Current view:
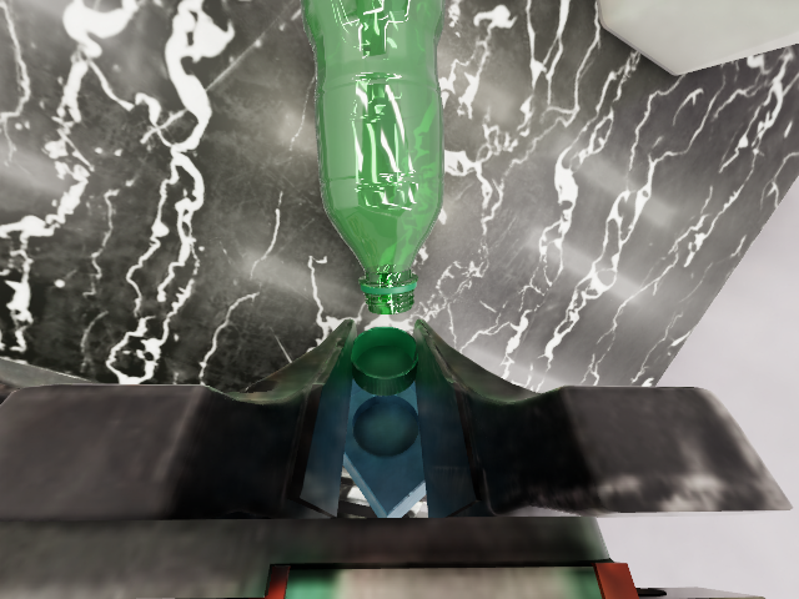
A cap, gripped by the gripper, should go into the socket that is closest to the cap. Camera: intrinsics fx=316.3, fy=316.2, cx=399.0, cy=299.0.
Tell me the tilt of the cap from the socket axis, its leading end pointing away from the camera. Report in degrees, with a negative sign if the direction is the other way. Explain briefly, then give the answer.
Leading end at (384, 369)
10 mm back along its center line: (384, 354)
If it were straight, that would be at (384, 354)
The difference has a component of 0.5 px nearer to the camera
At about 1.72 px/mm, that's 0.5 / 1.72 = 0.3 mm
Its back end leans asin(0.3 / 10) = 2° that way, so its leading end points further from the camera
Answer: 2

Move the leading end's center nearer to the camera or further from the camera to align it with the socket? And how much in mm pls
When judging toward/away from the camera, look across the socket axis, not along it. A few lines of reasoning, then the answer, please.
Leading end at (384, 369), socket at (385, 423)
Gap along the axis ≈ 35.0 mm
Pushed straight in, it lands at (384, 413)
Its miss has a component of 9.2 px further from the camera
Scale that way ≈ 1.76 px/mm
Offset = 9.2 / 1.76 = 5.2 mm
Answer: 5.2 mm nearer
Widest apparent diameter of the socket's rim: 68 px
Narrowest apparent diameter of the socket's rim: 62 px
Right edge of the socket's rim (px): (419, 422)
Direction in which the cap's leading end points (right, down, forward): [-0.04, 0.78, 0.63]
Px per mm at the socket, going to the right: 2.0
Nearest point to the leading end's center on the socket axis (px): (385, 378)
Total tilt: 2°
